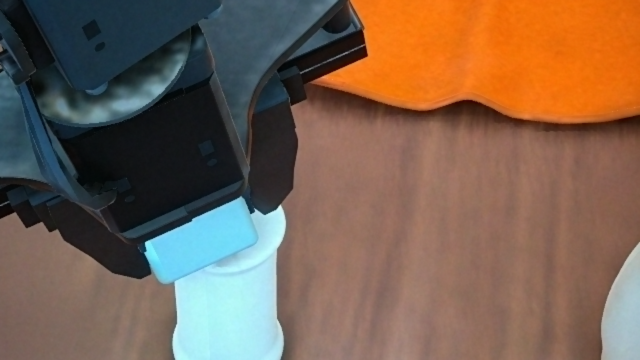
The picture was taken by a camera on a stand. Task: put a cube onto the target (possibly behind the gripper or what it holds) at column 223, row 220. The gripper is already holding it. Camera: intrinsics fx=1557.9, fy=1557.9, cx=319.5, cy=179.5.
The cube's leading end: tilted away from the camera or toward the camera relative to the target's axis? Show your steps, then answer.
Leading end at x=196, y=229
10 mm back along its center line: x=184, y=203
If it were straight, that would be at x=194, y=201
The difference has a component of 1.4 px toward the camera
At about 3.27 px/mm, that's 1.4 / 3.27 = 0.4 mm
Its rear end leans asin(0.4 / 10) = 2° that way, so its leading end points away from the camera
Final answer: away
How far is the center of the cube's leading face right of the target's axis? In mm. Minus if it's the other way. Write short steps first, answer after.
Leading end at x=196, y=229, target at x=223, y=220
Gap along the axis ≈ 3.2 mm
Pushed straight on, it lands at x=196, y=238
Its miss has a component of 27.1 px left
Scale that way ≈ 4.27 px/mm
Offset = 27.1 / 4.27 = 6.3 mm
Final answer: -6.3
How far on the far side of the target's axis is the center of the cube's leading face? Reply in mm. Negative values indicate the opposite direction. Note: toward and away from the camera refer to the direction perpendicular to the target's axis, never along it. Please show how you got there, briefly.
Leading end at x=196, y=229, target at x=223, y=220
Gap along the axis ≈ 3.2 mm
Pushed straight on, it lands at x=196, y=238
Its miss has a component of 16.6 px toward the camera
Scale that way ≈ 3.22 px/mm
Offset = 16.6 / 3.22 = 5.2 mm
Final answer: -5.2
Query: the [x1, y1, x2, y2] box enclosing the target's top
[160, 175, 285, 268]
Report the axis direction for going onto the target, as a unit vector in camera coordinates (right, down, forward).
[-0.02, 0.68, 0.73]
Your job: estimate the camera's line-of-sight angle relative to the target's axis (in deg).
41 degrees
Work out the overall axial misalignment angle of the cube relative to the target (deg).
14 degrees
